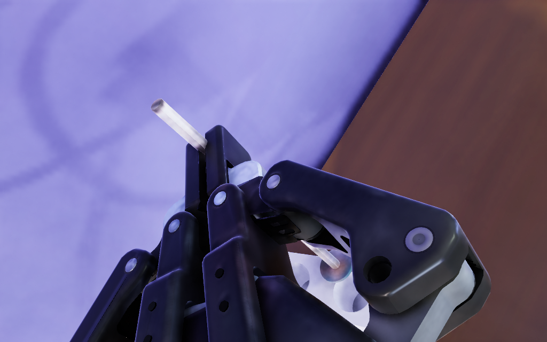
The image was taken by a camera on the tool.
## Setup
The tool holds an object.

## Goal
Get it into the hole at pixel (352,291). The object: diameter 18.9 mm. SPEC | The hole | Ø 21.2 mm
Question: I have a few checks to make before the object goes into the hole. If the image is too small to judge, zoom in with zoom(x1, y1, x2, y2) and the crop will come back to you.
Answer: zoom(260, 180, 410, 330)
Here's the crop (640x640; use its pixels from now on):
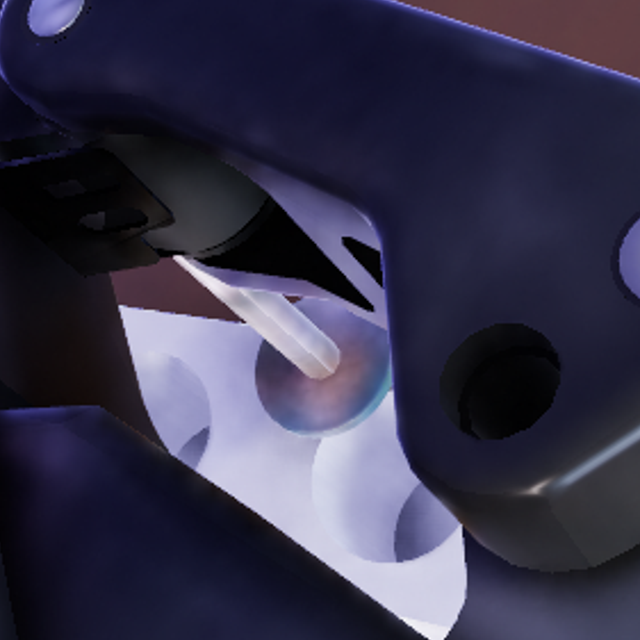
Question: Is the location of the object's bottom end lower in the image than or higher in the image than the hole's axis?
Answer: Higher
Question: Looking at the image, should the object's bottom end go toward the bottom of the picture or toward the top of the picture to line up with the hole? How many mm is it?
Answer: 12 mm down
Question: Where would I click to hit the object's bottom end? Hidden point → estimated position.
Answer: [328, 366]
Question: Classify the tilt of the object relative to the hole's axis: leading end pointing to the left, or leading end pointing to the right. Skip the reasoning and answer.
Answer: Right
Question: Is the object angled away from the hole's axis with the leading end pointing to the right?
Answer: Yes
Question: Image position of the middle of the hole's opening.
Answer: [392, 475]
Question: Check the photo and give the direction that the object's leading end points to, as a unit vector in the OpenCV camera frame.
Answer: [0.54, 0.53, 0.66]
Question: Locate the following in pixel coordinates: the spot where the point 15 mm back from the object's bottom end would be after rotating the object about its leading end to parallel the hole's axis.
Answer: [279, 322]
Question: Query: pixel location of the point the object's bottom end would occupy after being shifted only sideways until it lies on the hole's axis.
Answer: [370, 457]
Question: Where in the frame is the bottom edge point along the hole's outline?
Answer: [401, 562]
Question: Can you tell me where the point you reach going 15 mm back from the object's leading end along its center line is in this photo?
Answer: [272, 316]
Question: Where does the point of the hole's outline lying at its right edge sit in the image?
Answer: [476, 460]
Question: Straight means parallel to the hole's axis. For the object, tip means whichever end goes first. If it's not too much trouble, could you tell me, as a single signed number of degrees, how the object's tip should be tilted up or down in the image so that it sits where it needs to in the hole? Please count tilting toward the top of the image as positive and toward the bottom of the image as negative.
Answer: +4°
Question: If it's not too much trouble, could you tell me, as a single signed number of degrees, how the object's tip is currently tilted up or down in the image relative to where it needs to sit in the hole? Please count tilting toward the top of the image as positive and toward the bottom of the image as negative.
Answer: -4°
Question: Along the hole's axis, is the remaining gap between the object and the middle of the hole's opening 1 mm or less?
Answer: No
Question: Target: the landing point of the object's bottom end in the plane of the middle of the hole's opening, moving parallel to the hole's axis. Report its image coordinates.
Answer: [350, 385]
